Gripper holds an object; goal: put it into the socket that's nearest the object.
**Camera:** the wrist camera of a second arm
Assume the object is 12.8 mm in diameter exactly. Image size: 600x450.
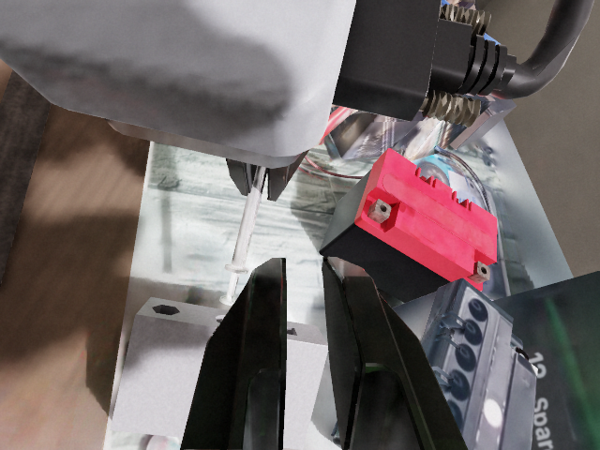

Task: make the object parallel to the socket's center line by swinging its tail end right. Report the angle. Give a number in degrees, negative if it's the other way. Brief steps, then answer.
Leading end at [229, 301]
50 mm back along its center line: [251, 209]
If it were straight, that would be at [251, 208]
The difference has a component of 0.4 px right
At about 1.97 px/mm, that's 0.4 / 1.97 = 0.2 mm
Its tail end leans asin(0.2 / 50) = 0° that way
So: 0
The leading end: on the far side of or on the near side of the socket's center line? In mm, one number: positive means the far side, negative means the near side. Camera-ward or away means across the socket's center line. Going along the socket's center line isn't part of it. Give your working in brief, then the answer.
Leading end at [229, 301], socket at [228, 320]
Gap along the axis ≈ 8.4 mm
Pushed straight in, it lands at [225, 317]
Its miss has a component of 2.5 px to the far side
Scale that way ≈ 0.72 px/mm
Offset = 2.5 / 0.72 = 3.5 mm
So: +3.5
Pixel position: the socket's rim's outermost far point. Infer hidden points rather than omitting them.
[229, 315]
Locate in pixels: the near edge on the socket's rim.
[227, 325]
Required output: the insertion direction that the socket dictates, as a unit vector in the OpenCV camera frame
[-0.24, 0.97, 0.06]
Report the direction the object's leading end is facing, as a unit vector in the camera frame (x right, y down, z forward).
[-0.24, 0.97, 0.07]
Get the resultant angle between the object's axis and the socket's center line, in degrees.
1 degree
